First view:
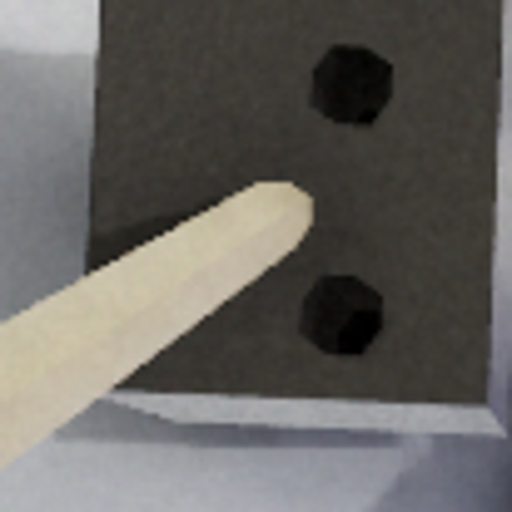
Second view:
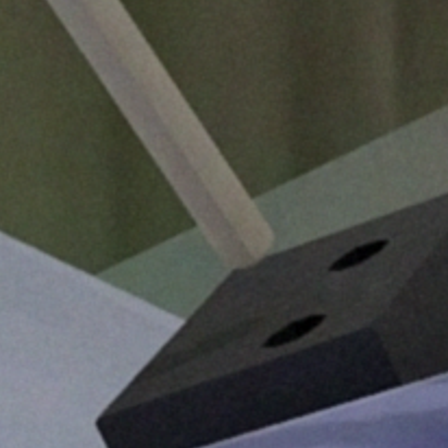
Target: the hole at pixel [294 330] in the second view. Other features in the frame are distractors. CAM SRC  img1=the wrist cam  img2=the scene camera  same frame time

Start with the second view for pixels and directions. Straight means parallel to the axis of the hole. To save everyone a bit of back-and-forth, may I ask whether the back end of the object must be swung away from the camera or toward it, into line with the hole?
Away
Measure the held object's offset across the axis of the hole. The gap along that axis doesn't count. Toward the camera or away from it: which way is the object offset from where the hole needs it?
Away
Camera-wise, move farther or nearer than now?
Nearer
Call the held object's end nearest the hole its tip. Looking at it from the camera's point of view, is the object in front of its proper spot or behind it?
behind
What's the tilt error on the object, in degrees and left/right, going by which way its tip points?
7° right
